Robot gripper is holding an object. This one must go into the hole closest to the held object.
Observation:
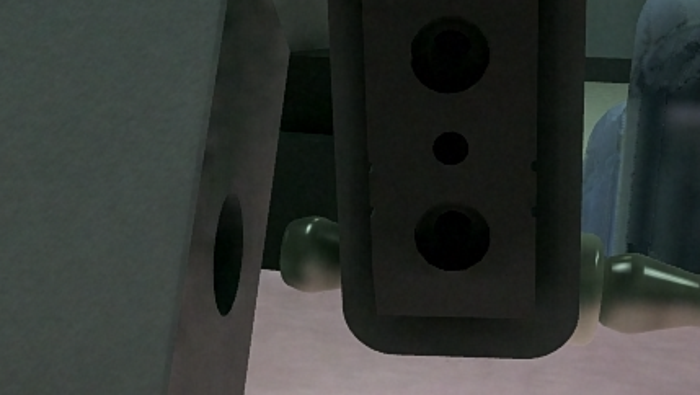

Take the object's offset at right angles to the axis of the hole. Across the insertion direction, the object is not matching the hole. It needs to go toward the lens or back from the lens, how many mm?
Toward the lens, 1.8 mm.

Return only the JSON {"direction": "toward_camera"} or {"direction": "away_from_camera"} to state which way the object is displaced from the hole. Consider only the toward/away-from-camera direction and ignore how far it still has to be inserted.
{"direction": "away_from_camera"}

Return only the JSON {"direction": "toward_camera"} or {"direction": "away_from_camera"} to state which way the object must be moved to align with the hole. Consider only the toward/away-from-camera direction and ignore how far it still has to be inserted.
{"direction": "toward_camera"}

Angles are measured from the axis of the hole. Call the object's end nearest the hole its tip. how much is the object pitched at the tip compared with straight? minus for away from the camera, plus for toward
+2°

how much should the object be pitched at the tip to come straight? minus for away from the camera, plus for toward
-2°

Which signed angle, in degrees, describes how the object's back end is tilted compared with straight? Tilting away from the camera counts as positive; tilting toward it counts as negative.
+2°

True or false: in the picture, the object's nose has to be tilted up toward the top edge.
False

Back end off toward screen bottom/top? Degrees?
Toward screen bottom, 2°

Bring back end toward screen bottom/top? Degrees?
Toward screen top, 2°

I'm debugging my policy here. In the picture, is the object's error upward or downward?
Upward
